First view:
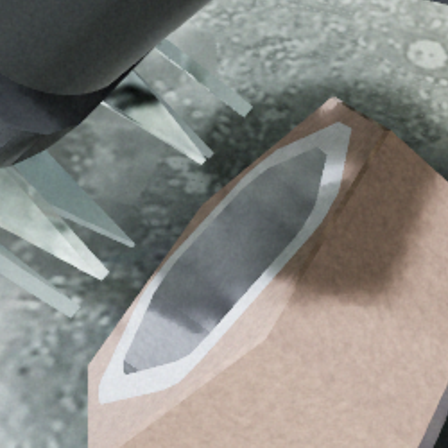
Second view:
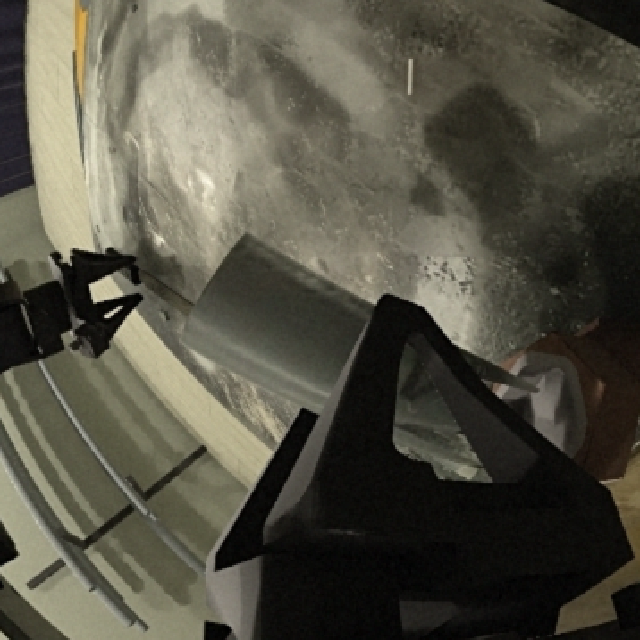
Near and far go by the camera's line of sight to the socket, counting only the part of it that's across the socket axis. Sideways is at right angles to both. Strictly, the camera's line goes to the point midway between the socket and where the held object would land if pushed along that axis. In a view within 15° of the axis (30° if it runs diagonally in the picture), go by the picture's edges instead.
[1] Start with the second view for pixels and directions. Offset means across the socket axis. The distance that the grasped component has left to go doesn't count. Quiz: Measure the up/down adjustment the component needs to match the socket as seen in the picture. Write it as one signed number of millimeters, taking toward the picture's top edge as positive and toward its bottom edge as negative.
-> +4 mm

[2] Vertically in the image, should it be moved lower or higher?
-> Higher

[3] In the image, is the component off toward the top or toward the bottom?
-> Bottom

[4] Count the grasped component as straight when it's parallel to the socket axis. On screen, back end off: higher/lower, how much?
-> Higher, 11°

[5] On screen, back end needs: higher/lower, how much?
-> Lower, 11°

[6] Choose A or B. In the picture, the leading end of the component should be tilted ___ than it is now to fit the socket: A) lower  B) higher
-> B
